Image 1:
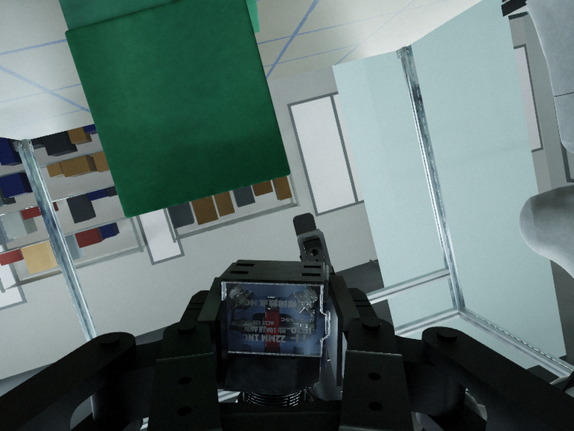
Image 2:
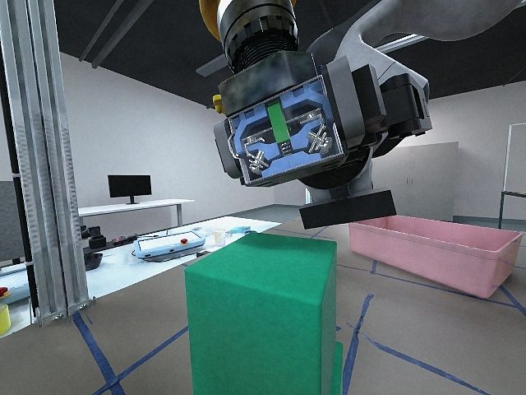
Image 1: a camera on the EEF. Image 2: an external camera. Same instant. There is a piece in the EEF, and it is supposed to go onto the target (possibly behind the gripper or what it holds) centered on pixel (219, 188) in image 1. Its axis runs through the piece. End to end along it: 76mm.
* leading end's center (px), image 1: (276, 269)
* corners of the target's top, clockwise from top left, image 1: (123, 219), (168, 198), (287, 167), (292, 174)
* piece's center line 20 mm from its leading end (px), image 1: (276, 326)
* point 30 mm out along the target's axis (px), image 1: (244, 273)
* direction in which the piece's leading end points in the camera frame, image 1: [0.01, -0.99, -0.13]
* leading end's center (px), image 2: (297, 175)
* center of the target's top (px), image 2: (271, 252)
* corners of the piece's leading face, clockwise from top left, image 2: (241, 188), (351, 154), (343, 165), (266, 188)
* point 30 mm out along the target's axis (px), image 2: (270, 179)
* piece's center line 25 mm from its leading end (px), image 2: (280, 112)
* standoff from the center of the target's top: 31.2 mm
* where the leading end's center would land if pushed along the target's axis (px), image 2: (298, 255)
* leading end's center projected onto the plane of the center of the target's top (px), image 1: (251, 180)

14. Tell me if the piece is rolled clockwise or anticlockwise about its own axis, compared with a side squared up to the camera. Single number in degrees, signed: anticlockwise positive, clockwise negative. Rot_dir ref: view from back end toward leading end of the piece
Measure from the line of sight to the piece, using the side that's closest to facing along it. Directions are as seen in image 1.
7

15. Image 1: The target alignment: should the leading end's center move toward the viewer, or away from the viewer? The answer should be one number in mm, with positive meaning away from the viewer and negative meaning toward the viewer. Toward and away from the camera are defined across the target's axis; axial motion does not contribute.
2.0

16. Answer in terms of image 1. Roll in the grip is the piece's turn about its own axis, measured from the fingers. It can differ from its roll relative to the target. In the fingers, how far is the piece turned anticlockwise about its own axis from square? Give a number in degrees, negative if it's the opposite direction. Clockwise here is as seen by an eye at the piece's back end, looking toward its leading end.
7

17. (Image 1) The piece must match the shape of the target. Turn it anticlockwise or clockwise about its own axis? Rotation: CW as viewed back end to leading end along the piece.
clockwise

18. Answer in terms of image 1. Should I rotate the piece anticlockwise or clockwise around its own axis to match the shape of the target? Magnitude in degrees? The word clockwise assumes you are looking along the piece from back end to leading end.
7° clockwise

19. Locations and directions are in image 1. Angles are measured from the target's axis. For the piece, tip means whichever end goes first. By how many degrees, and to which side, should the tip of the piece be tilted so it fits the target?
15° to the left

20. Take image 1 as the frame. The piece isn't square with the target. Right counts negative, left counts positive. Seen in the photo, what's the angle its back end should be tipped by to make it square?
-15°
